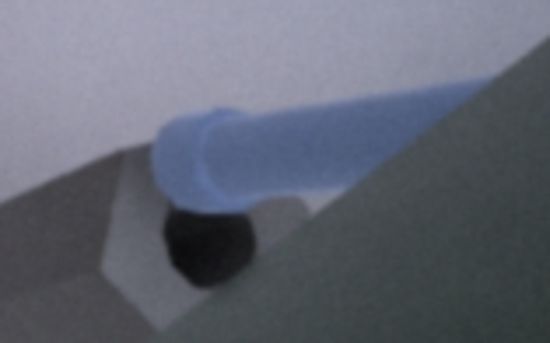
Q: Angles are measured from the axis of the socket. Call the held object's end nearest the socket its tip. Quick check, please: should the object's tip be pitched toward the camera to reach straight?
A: Yes

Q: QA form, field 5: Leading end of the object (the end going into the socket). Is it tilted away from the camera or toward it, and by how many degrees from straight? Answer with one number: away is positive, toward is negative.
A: 6°

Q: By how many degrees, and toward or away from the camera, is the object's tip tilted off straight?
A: 6 degrees, away from the camera.

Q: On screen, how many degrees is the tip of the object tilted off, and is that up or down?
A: 6°, up

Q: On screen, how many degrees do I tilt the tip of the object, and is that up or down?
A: 6°, down

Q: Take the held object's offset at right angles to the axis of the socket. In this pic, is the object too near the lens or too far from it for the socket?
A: Too near

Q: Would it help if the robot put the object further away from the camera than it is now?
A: Yes

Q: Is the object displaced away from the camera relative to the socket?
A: No

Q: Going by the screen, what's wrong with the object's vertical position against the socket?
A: It's high

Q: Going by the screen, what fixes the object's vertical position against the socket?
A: Bring it lower

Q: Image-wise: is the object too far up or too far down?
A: Too far up
